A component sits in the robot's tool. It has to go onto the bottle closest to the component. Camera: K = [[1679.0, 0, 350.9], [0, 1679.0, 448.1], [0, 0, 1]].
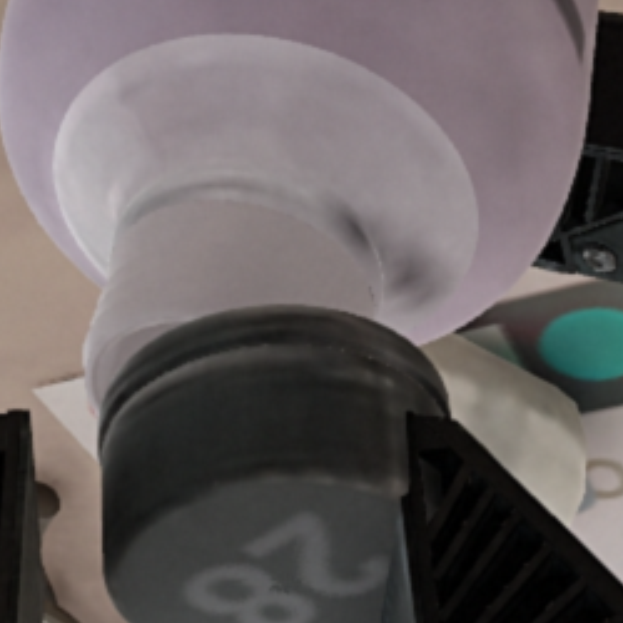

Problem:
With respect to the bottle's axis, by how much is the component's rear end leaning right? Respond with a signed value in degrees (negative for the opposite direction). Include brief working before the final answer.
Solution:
Leading end at [275, 419]
10 mm back along its center line: [280, 512]
If it were straight, that would be at [254, 510]
The difference has a component of 26.2 px right
At about 11.9 px/mm, that's 26.2 / 11.9 = 2.2 mm
Its rear end leans asin(2.2 / 10) = 13° that way, so its leading end points left
Answer: 13
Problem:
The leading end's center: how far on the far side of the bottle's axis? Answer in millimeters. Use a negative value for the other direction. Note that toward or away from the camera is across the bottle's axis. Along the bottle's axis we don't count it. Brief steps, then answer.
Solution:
Leading end at [275, 419], bottle at [213, 403]
Gap along the axis ≈ 3.9 mm
Pushed straight on, it lands at [282, 386]
Its miss has a component of 33.3 px to the near side
Scale that way ≈ 7.05 px/mm
Offset = 33.3 / 7.05 = 4.7 mm
Answer: -4.7
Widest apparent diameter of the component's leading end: 351 px
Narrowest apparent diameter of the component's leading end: 221 px
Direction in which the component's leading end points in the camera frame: [-0.08, -0.79, 0.61]
